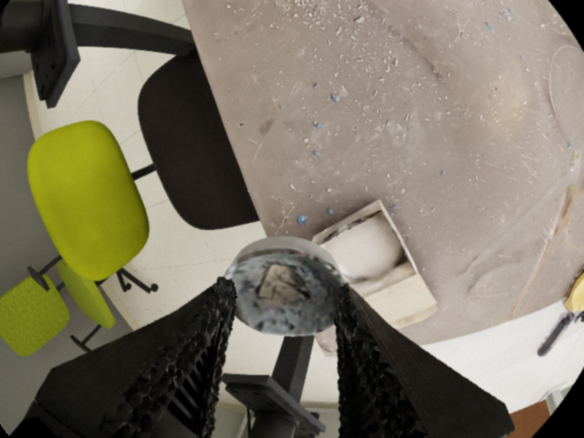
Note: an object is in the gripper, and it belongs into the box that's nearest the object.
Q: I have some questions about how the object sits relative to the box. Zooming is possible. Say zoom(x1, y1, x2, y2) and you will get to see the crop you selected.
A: zoom(140, 108, 470, 438)
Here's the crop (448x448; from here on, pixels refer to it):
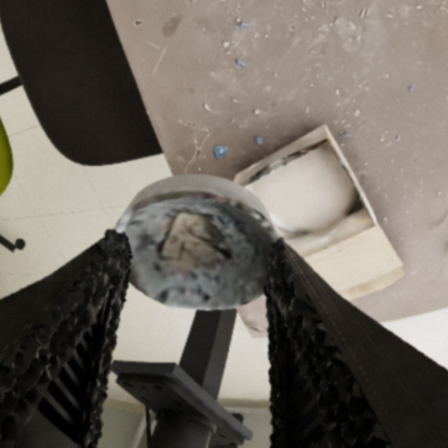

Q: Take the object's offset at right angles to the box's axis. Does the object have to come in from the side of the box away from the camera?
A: No

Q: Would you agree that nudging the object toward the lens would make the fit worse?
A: Yes

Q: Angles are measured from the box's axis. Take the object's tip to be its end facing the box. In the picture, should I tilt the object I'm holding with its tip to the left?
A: No
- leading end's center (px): x=197, y=235
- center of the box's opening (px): x=306, y=211
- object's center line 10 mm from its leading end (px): x=196, y=256
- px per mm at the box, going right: 2.1
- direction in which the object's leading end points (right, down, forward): [0.04, -0.44, 0.90]
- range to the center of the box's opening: 15.6 cm
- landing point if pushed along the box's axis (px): x=223, y=169
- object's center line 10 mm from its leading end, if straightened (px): x=189, y=255
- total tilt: 11.0°
